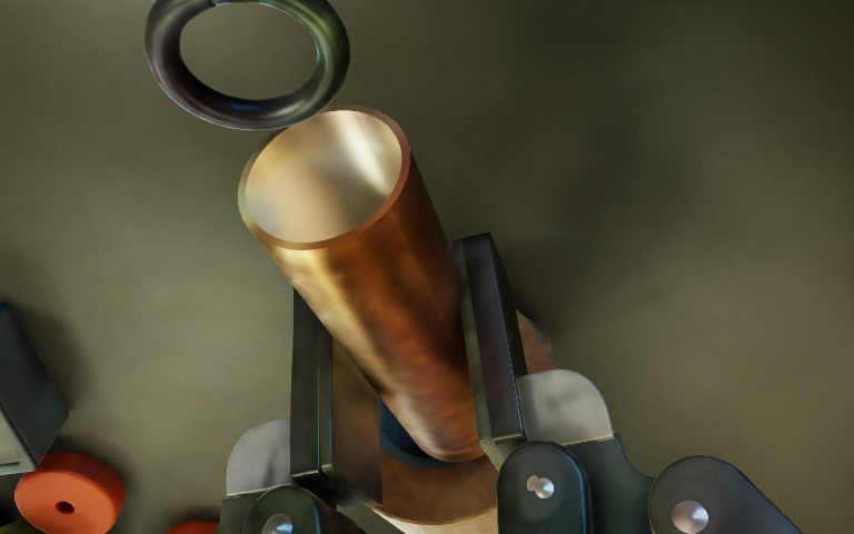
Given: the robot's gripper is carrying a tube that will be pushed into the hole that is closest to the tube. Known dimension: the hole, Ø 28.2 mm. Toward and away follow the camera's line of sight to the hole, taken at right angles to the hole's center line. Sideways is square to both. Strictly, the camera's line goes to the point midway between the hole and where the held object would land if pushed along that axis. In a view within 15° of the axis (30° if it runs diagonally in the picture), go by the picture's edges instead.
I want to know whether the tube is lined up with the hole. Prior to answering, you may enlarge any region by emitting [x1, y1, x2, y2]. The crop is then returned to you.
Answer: [200, 134, 600, 534]
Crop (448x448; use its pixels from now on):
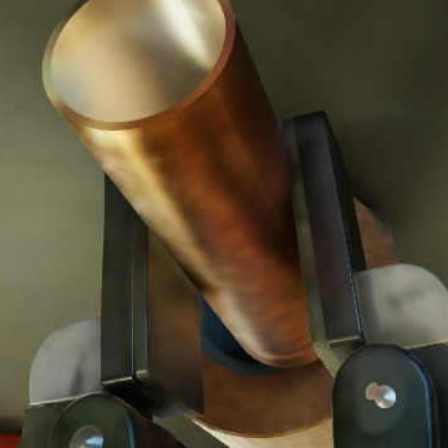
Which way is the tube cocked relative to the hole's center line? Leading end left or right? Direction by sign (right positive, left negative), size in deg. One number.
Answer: 0
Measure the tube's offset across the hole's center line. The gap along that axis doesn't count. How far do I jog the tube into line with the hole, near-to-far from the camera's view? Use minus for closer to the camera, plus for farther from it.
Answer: +7 mm
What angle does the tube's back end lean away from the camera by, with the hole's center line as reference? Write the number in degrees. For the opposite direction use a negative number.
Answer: 4
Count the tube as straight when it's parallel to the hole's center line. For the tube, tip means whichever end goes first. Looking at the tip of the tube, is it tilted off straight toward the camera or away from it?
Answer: Toward
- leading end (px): [288, 309]
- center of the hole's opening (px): [262, 293]
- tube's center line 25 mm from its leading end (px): [258, 255]
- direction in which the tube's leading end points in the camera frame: [0.24, 0.51, 0.82]
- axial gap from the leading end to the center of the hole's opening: 5 mm
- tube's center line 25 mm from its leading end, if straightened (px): [264, 264]
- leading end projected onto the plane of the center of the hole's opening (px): [292, 316]
